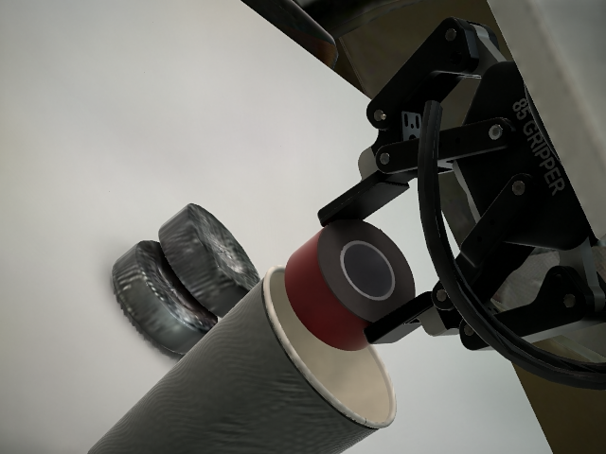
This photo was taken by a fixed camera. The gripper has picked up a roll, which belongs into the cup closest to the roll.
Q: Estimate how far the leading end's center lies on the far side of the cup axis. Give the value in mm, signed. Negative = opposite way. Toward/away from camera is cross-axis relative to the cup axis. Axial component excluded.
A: -7.4
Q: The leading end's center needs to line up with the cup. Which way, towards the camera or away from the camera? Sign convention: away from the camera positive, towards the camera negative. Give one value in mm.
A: 7.4
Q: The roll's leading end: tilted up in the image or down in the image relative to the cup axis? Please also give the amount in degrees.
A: up, 1°
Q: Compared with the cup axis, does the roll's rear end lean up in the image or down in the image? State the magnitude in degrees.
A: down, 1°
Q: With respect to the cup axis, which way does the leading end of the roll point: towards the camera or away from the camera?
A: away
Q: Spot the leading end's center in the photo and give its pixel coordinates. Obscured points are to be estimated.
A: [333, 296]
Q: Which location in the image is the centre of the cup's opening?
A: [331, 345]
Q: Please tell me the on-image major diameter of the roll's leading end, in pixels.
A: 120 px
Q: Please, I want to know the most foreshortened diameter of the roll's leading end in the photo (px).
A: 80 px
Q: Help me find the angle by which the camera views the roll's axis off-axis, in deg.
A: 48°
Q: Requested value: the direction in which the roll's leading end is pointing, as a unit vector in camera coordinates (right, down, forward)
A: [-0.57, 0.48, 0.66]
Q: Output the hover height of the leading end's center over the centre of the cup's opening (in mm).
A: 17.7 mm
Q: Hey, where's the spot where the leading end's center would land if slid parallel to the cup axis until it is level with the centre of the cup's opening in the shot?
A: [304, 320]
